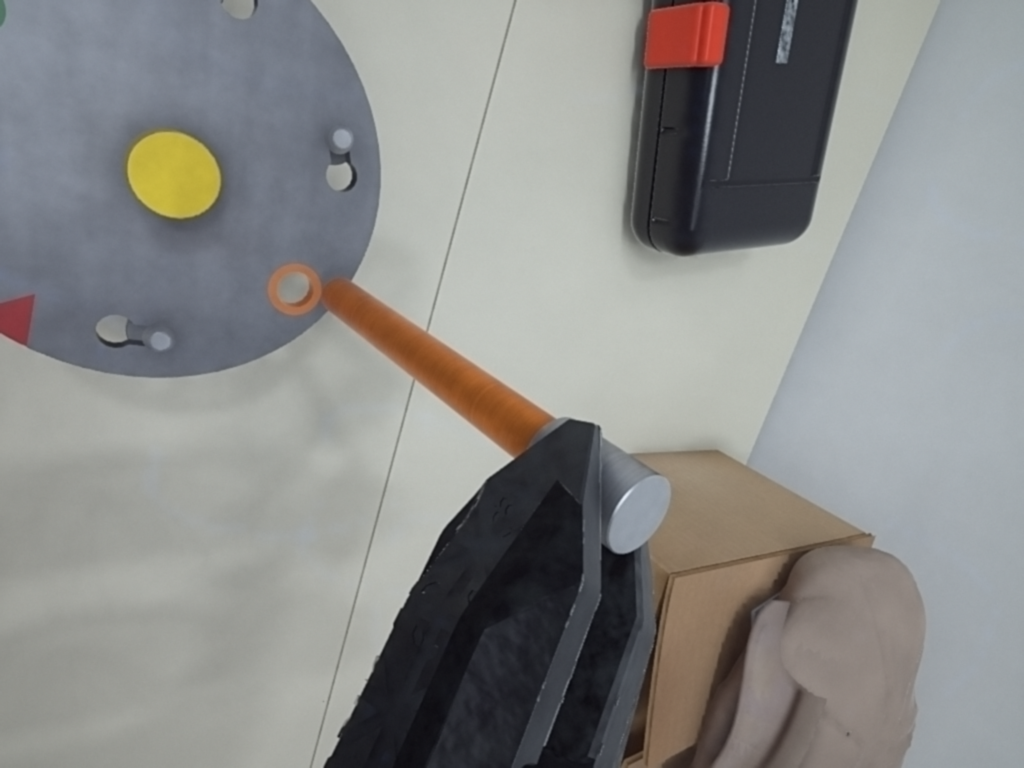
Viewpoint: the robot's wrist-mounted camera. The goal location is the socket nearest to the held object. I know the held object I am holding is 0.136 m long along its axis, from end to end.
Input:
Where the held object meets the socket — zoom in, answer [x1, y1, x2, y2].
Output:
[250, 190, 400, 340]
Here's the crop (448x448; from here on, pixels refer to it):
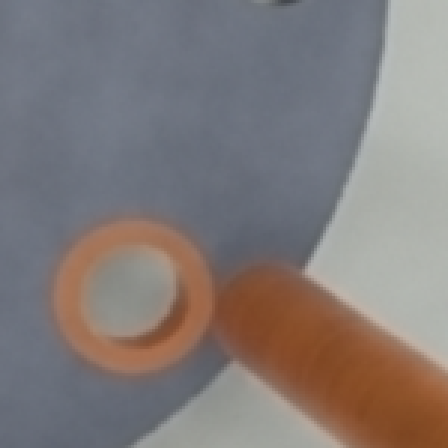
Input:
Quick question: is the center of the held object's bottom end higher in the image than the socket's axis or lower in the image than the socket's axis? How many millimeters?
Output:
3.0 mm higher
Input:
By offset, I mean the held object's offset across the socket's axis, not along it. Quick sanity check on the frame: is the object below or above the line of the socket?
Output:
Above
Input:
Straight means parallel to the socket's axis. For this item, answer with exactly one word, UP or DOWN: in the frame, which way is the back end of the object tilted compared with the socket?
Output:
DOWN
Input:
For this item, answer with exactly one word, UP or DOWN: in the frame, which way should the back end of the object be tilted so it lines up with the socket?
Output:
UP
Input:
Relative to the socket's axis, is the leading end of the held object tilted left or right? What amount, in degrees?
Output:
5° left
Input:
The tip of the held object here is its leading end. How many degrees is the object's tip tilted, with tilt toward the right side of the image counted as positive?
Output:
-5°
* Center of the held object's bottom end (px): (253, 305)
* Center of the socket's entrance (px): (135, 297)
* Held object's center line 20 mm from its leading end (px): (331, 362)
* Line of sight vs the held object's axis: 28°
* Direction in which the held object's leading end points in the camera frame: [-0.60, -0.39, 0.70]
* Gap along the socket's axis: 20.9 mm
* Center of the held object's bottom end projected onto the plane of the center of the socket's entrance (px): (200, 263)
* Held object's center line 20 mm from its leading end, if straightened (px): (312, 352)
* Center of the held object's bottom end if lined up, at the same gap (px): (183, 343)
